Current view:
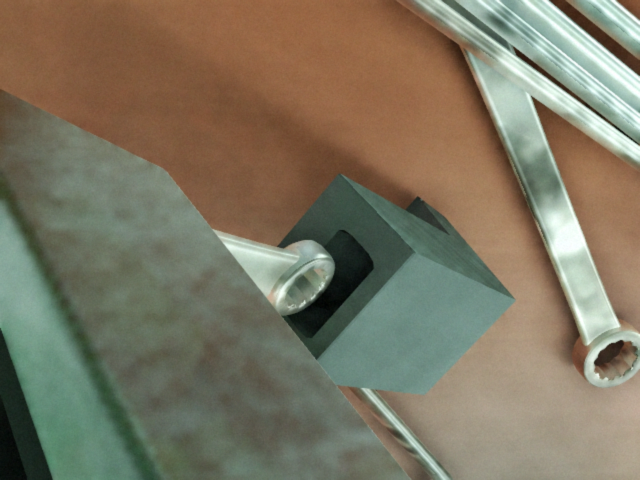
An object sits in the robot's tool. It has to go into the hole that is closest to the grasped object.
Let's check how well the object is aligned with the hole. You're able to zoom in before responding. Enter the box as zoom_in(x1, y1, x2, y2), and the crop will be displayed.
zoom_in(220, 180, 440, 400)
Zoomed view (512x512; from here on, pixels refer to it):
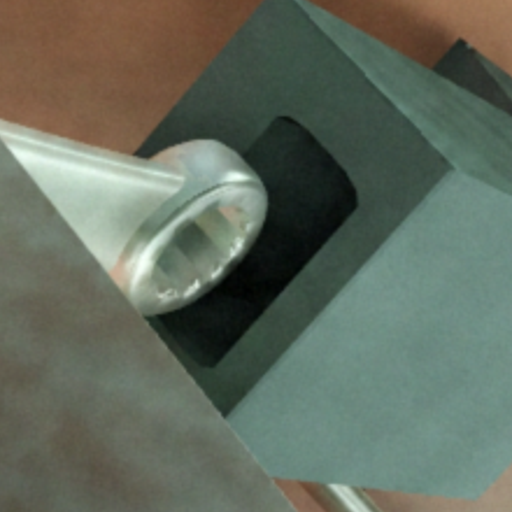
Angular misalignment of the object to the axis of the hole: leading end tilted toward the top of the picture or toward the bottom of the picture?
Up
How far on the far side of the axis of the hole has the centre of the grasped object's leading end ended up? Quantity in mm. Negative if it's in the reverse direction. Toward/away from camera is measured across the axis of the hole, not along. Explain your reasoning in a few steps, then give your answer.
Leading end at [224, 239], hole at [245, 241]
Gap along the axis ≈ 1.6 mm
Pushed straight in, it lands at [234, 243]
Its miss has a component of 9.4 px further from the camera
Scale that way ≈ 9.85 px/mm
Offset = 9.4 / 9.85 = 1.0 mm
So: 1.0
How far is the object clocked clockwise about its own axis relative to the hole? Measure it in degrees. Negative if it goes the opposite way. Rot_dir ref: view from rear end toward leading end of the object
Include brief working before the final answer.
Across its leading end, its midline runs from [190, 279] to [258, 199]
Matched to the hole, that would run from [190, 278] to [259, 200]
So it's rolled about 1° anticlockwise
So: -1
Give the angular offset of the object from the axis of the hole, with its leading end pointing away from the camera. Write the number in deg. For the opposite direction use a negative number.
5
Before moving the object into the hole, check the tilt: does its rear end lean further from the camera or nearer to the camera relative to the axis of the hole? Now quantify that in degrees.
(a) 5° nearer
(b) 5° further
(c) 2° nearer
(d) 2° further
a
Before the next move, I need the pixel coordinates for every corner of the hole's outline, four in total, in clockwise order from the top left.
[285, 105], [367, 195], [204, 378], [131, 283]
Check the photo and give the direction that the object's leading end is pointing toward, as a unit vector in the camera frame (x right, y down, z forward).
[0.49, 0.17, 0.86]
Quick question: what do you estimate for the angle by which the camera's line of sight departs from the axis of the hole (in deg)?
34°
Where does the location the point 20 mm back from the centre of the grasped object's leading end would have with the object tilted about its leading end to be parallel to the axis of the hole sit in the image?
[76, 193]
